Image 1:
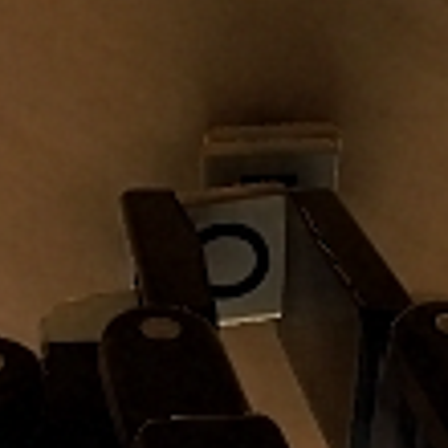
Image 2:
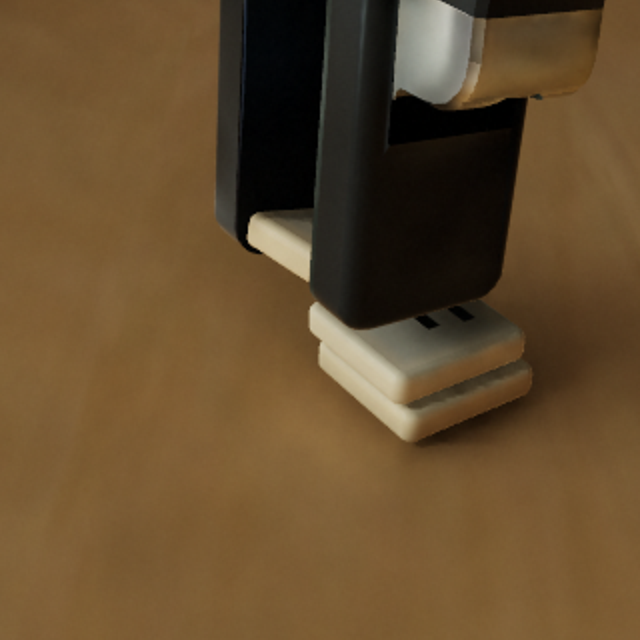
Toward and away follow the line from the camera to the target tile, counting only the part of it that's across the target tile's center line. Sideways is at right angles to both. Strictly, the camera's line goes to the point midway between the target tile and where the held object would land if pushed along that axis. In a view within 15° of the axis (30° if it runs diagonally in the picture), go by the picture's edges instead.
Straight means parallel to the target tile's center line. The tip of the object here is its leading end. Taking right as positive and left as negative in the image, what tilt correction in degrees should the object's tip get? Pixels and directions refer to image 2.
7°

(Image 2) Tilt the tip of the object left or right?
Right

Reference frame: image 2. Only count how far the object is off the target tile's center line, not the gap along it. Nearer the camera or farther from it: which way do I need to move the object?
Nearer the camera.

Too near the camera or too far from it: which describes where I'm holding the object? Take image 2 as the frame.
Too far from it.

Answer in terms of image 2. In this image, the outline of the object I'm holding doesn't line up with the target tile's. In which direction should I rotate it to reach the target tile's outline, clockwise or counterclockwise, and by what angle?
Clockwise, 6°.

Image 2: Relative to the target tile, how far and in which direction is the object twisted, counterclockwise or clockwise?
It's twisted 6° counterclockwise.

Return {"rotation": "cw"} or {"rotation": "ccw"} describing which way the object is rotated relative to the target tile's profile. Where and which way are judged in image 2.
{"rotation": "ccw"}

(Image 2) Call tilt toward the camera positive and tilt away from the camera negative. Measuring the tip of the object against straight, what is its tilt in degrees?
+7°

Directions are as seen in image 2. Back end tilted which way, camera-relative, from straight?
Away from the camera.

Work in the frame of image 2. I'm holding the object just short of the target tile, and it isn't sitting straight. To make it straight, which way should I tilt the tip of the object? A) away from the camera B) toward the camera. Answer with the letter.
A

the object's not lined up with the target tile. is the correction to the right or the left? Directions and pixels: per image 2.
to the right

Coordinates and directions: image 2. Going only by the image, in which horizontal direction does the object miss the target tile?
Leftward
